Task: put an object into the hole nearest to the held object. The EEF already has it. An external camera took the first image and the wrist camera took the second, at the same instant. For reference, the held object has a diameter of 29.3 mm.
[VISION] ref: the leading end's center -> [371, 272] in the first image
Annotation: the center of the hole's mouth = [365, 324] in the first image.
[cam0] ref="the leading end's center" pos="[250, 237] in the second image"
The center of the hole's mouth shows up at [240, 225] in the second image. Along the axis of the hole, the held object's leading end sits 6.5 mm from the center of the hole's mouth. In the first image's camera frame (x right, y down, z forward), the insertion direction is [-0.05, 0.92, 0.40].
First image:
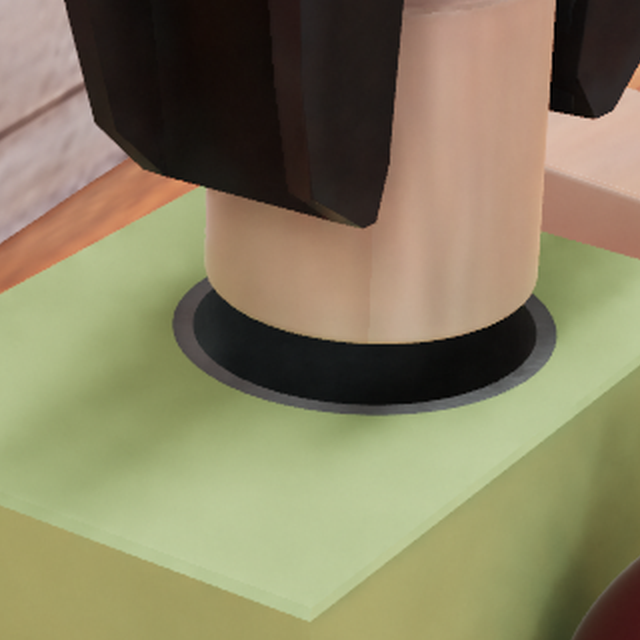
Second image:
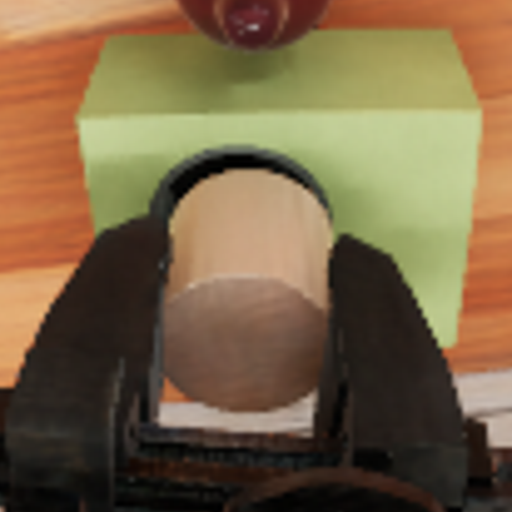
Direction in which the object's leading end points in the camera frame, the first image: [-0.05, 0.92, 0.40]

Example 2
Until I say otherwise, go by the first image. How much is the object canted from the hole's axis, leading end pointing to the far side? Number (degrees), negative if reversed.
0

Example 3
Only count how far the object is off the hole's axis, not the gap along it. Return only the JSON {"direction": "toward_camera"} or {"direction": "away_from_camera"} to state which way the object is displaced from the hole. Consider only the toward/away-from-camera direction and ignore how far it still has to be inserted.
{"direction": "toward_camera"}
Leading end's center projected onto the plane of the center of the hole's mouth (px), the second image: [251, 217]
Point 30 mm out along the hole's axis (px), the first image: [377, 11]
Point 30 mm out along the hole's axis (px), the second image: [232, 330]
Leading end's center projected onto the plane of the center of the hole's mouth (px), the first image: [368, 338]
